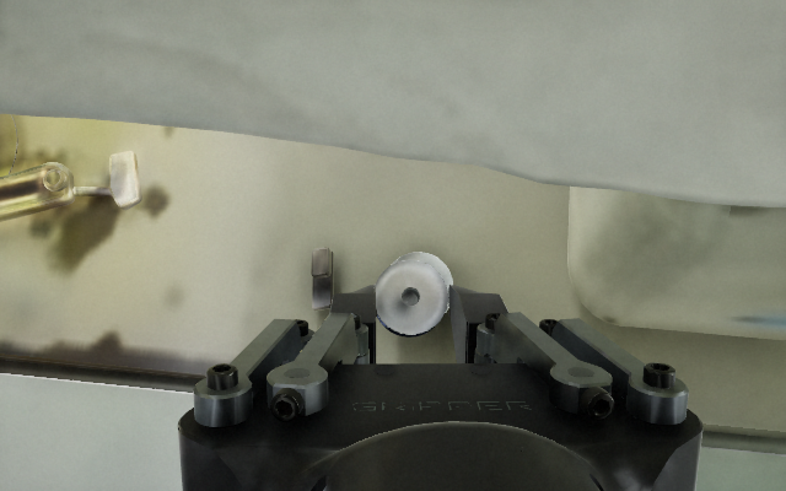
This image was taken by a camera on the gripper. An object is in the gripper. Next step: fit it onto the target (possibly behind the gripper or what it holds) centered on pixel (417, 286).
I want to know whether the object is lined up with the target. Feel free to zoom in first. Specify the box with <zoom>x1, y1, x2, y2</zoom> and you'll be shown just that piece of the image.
<zoom>330, 220, 490, 380</zoom>
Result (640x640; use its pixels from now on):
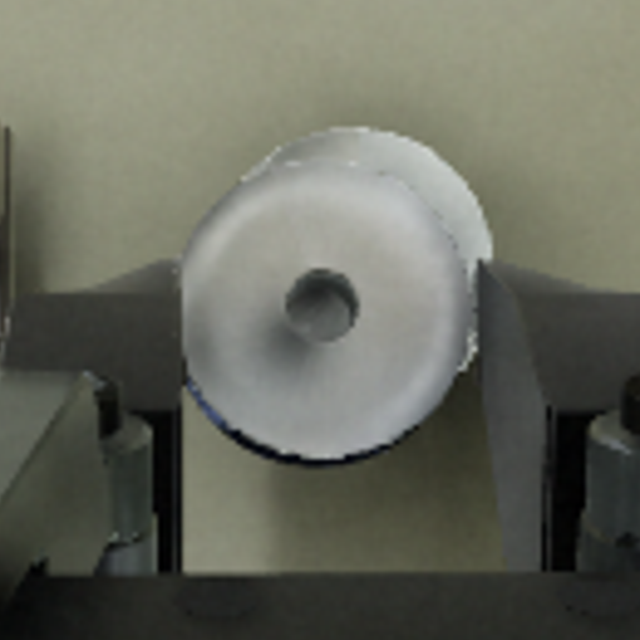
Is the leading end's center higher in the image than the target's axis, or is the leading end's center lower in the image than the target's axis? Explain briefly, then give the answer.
Leading end at (316, 324), target at (351, 264)
Gap along the axis ≈ 4.3 mm
Pushed straight on, it lands at (319, 332)
Its miss has a component of 67.8 px toward the bottom of the picture
Scale that way ≈ 10.84 px/mm
Offset = 67.8 / 10.84 = 6.3 mm
Answer: lower
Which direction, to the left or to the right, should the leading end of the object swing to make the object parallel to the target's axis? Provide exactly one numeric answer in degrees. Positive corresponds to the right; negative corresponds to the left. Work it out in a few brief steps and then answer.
Leading end at (316, 324)
10 mm back along its center line: (322, 307)
If it were straight, that would be at (309, 303)
The difference has a component of 12.4 px to the right
At about 11.77 px/mm, that's 12.4 / 11.77 = 1.1 mm
Its upper end leans asin(1.1 / 10) = 6° that way, so its leading end points to the left
Answer: 6
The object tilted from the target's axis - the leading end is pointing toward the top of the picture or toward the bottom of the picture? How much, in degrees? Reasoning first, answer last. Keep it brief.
Leading end at (316, 324)
10 mm back along its center line: (322, 307)
If it were straight, that would be at (309, 303)
The difference has a component of 3.9 px toward the bottom of the picture
At about 11.54 px/mm, that's 3.9 / 11.54 = 0.3 mm
Its upper end leans asin(0.3 / 10) = 2° that way, so its leading end points toward the top of the picture
Answer: 2 degrees up
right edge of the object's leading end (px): (461, 324)
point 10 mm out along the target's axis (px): (345, 241)
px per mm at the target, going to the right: 11.0
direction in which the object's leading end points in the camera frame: [-0.02, 0.22, 0.98]
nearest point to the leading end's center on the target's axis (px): (348, 254)
